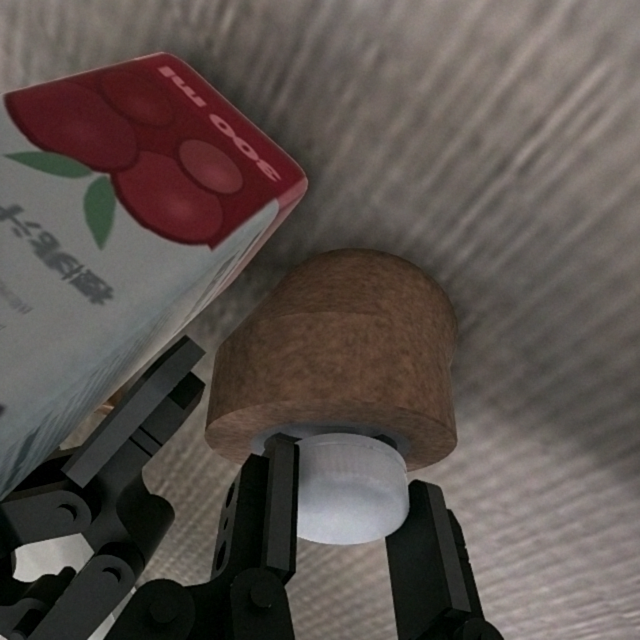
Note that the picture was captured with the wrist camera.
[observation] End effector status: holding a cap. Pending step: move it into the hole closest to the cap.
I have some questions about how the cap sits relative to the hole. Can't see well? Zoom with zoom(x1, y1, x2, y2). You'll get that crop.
zoom(230, 300, 500, 570)
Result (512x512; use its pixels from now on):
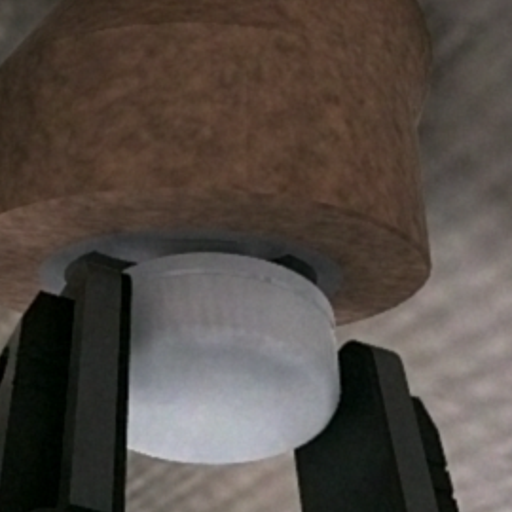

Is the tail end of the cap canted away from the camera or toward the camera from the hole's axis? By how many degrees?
Toward, 17 deg

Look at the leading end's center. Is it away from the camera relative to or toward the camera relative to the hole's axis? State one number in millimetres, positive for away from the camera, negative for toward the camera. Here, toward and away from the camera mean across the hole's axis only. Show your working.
Leading end at [207, 322], hole at [189, 280]
Gap along the axis ≈ 6.8 mm
Pushed straight in, it lands at [207, 278]
Its miss has a component of 2.1 px toward the camera
Scale that way ≈ 1.93 px/mm
Offset = 2.1 / 1.93 = 1.1 mm
=> -1.1

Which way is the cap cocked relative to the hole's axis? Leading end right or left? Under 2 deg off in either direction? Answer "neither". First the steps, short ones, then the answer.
Leading end at [207, 322]
10 mm back along its center line: [207, 382]
If it were straight, that would be at [207, 390]
The difference has a component of 0.3 px left
At about 6.8 px/mm, that's 0.3 / 6.8 = 0.0 mm
Its tail end leans asin(0.0 / 10) = 0° that way
=> neither
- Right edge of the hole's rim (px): [317, 283]
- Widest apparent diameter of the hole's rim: 254 px
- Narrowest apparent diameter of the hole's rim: 77 px
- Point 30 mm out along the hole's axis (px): [186, 486]
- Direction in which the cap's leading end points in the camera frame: [0.03, -0.68, 0.73]
